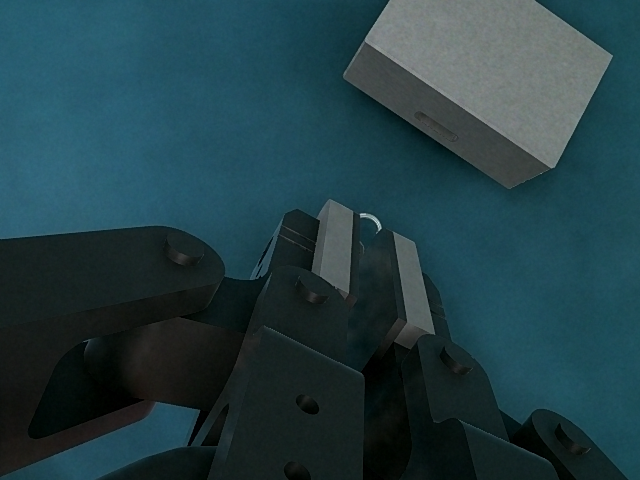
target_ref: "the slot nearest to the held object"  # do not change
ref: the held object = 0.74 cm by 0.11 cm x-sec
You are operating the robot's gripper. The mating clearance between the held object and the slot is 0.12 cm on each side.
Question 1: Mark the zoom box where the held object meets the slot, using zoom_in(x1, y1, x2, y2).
zoom_in(290, 80, 500, 290)
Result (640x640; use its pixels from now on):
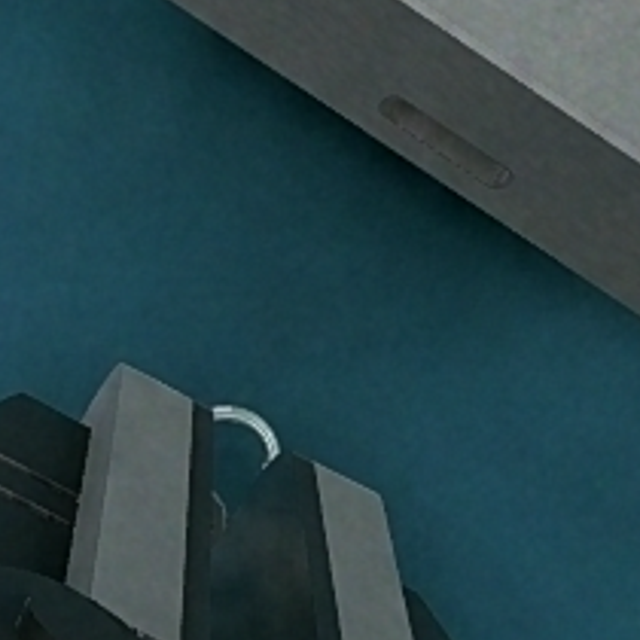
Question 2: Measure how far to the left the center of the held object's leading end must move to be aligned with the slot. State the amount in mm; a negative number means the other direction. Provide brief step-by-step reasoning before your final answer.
Leading end at (254, 413), slot at (446, 142)
Gap along the axis ≈ 24.6 mm
Pushed straight in, it lands at (424, 126)
Its miss has a component of 27.3 px to the left
Scale that way ≈ 14.25 px/mm
Offset = 27.3 / 14.25 = 1.9 mm
=> -1.9
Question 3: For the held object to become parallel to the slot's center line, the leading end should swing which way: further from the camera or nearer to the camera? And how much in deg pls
Further, 27°
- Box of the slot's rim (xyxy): [385, 99, 507, 185]
